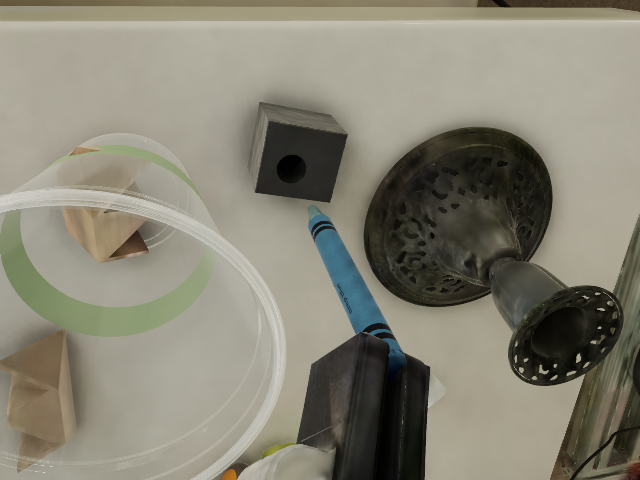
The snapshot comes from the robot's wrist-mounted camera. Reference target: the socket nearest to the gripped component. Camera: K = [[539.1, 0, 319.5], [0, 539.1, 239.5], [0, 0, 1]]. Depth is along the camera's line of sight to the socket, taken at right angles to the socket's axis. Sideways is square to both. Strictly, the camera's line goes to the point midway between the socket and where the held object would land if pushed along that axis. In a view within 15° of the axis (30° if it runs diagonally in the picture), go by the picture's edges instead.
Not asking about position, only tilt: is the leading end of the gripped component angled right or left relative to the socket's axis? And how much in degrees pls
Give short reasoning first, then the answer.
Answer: Leading end at (311, 208)
50 mm back along its center line: (352, 290)
If it were straight, that would be at (350, 288)
The difference has a component of 0.9 px right
At about 3.84 px/mm, that's 0.9 / 3.84 = 0.2 mm
Its back end leans asin(0.2 / 50) = 0° that way
Answer: 0°
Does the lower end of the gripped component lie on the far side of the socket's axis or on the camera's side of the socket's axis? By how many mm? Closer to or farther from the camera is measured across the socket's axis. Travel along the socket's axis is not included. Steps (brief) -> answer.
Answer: Leading end at (311, 208), socket at (291, 169)
Gap along the axis ≈ 22.5 mm
Pushed straight in, it lands at (299, 183)
Its miss has a component of 16.6 px away from the camera
Scale that way ≈ 2.48 px/mm
Offset = 16.6 / 2.48 = 6.7 mm
Answer: Far side, 6.7 mm
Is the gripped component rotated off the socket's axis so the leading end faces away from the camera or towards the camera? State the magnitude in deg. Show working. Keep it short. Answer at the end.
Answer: Leading end at (311, 208)
50 mm back along its center line: (352, 290)
If it were straight, that would be at (350, 288)
The difference has a component of 1.6 px away from the camera
At about 3.08 px/mm, that's 1.6 / 3.08 = 0.5 mm
Its back end leans asin(0.5 / 50) = 1° that way, so its leading end points towards the camera
Answer: Towards, 1°
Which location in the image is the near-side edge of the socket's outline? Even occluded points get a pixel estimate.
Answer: (285, 156)
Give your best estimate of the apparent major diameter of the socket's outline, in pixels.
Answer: 30 px
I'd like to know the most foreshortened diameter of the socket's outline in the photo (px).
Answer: 28 px
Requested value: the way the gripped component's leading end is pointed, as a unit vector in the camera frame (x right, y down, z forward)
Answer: [-0.22, -0.47, 0.85]
